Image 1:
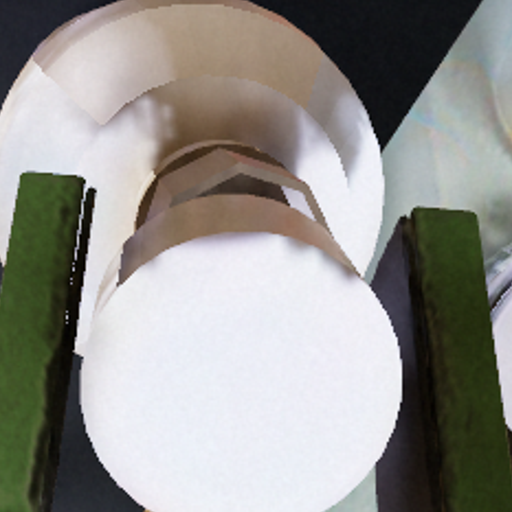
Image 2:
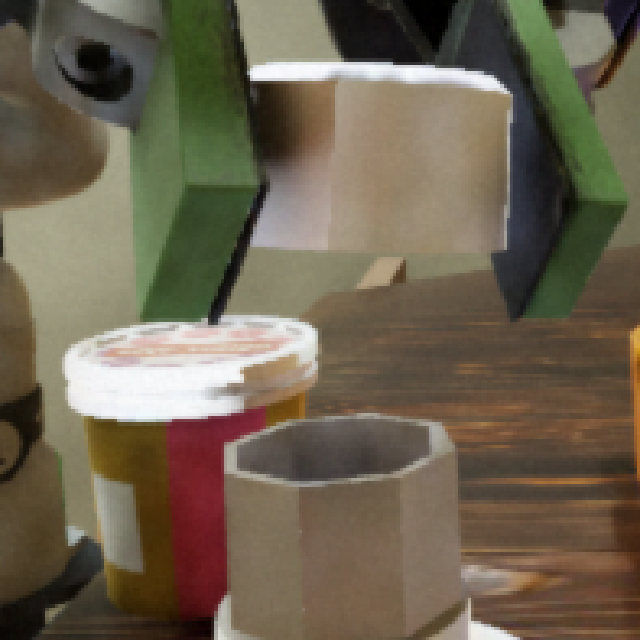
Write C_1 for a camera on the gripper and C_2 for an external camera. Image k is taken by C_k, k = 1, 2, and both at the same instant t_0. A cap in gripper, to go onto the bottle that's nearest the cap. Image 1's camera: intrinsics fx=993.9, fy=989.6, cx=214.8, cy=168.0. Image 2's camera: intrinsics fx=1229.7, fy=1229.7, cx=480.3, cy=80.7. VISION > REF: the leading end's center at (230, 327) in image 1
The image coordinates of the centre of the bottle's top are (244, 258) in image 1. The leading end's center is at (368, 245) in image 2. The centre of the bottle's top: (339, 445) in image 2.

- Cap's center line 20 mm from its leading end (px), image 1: (243, 393)
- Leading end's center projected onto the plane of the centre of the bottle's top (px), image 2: (376, 429)

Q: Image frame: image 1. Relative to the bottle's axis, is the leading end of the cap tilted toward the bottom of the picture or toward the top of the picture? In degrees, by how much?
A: Up, 2°

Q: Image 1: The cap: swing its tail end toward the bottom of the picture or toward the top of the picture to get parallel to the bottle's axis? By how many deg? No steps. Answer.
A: Up, 2°

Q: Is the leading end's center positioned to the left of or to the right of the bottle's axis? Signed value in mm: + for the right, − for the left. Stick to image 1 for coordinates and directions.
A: -6.2

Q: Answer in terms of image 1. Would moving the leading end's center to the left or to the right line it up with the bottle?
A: Right
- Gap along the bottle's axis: 22.1 mm
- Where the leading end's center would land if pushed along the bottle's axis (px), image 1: (201, 281)
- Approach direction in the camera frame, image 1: [-0.17, -0.14, 0.98]
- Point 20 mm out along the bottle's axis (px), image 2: (331, 272)
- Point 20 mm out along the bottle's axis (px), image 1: (276, 295)

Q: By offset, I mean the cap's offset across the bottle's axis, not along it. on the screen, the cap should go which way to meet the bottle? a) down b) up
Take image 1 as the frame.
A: b
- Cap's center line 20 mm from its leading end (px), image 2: (375, 78)
